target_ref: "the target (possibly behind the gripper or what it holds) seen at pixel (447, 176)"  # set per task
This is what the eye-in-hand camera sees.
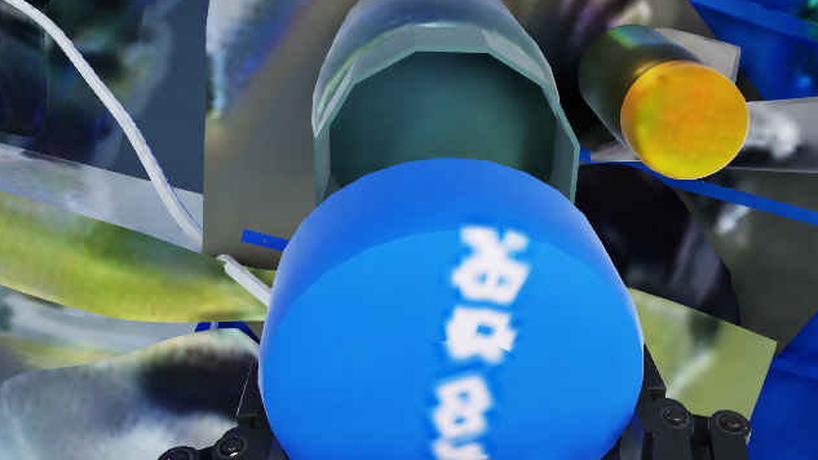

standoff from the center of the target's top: 32.1 mm
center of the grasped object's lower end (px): (443,308)
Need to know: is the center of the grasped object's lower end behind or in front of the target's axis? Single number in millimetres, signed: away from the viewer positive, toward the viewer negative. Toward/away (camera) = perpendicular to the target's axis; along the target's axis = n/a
18.2
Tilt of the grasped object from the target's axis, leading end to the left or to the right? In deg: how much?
0 degrees
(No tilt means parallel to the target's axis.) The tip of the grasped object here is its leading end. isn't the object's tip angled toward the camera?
yes
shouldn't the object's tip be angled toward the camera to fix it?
no
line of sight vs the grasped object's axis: 36 degrees
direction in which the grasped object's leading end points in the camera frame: [-0.06, -0.45, 0.89]
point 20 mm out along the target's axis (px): (451,208)
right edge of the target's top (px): (581,160)
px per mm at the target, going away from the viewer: 3.8
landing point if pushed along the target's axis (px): (437,244)
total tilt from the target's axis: 6 degrees
